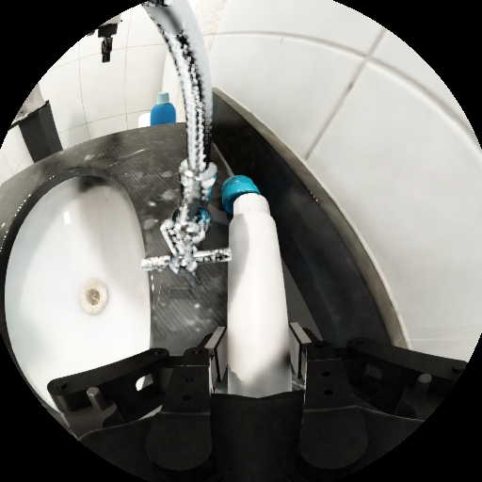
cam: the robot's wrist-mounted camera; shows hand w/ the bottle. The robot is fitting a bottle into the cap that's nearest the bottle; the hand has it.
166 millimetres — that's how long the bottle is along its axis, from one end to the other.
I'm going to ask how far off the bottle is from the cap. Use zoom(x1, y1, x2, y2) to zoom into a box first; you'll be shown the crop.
zoom(150, 110, 380, 340)
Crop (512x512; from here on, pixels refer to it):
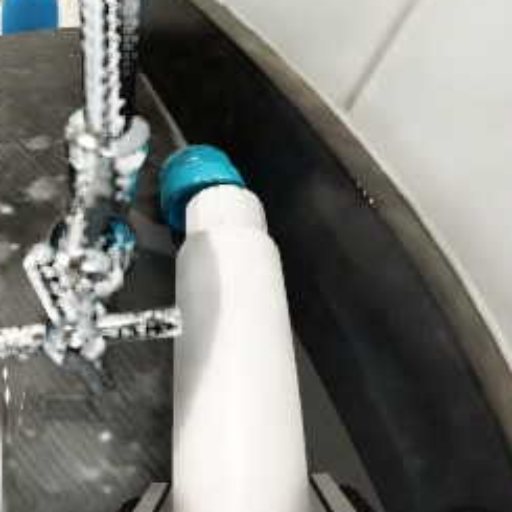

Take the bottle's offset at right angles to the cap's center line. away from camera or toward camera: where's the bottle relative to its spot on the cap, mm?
toward camera, 3 mm

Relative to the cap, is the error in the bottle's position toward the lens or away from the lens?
Toward the lens

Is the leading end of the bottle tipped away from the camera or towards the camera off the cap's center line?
away

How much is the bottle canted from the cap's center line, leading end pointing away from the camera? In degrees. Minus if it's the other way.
9

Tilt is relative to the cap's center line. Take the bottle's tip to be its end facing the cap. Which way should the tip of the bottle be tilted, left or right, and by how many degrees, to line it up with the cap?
Left, 11 degrees

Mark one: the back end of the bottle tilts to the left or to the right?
left
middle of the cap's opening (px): (207, 209)
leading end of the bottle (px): (224, 213)
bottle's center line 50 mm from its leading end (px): (231, 316)
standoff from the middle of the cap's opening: 7 mm
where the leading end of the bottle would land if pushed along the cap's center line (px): (220, 200)
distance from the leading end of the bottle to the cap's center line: 7 mm
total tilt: 14 degrees
